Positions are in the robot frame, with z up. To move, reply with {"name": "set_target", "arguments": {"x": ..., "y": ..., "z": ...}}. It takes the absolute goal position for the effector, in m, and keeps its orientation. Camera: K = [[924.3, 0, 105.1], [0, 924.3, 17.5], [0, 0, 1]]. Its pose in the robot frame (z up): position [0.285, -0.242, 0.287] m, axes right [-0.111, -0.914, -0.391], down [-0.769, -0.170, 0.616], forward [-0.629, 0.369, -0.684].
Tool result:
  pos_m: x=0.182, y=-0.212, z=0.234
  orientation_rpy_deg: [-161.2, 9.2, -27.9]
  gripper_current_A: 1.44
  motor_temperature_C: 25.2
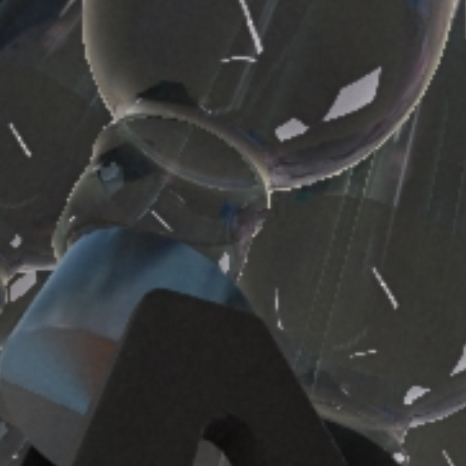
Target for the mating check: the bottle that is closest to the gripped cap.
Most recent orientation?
[-161.2, 9.2, -27.9]
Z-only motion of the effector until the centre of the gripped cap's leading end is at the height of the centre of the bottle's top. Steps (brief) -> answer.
Now at x=0.182, y=-0.212, z=0.234
Move by x=0.000, y=0.000, z=-0.004
x: 0.182 + 0.000 = 0.182
y: -0.212 + 0.000 = -0.212
z: 0.234 - 0.004 = 0.230
=> {"name": "set_target", "arguments": {"x": 0.182, "y": -0.212, "z": 0.230}}
